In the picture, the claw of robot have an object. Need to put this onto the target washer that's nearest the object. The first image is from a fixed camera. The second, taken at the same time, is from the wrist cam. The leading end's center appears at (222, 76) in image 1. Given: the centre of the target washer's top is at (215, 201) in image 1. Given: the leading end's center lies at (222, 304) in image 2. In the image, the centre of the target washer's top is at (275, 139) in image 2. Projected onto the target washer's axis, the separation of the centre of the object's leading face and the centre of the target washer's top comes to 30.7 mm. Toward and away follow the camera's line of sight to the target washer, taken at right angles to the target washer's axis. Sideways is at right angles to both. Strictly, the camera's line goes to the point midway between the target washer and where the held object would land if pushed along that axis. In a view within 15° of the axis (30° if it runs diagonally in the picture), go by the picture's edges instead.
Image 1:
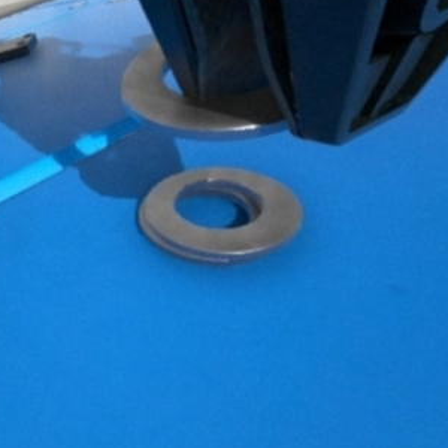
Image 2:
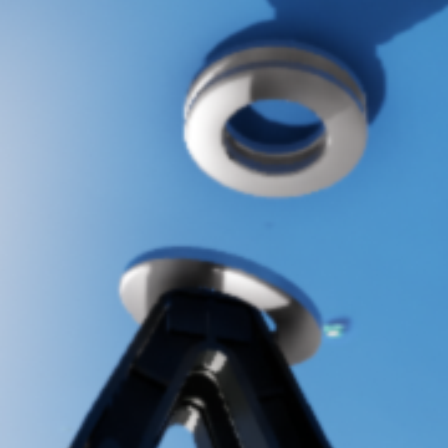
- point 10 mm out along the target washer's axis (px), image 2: (273, 184)
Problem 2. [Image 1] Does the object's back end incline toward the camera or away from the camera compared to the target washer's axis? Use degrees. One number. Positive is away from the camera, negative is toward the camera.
-13
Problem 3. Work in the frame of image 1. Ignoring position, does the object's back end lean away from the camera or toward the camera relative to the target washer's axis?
toward
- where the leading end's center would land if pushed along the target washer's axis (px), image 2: (234, 152)
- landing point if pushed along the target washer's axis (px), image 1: (215, 224)
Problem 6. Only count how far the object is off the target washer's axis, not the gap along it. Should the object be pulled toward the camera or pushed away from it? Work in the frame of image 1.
pushed
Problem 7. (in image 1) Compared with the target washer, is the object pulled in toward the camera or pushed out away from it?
Pulled in
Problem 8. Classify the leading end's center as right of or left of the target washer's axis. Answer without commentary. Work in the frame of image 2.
left
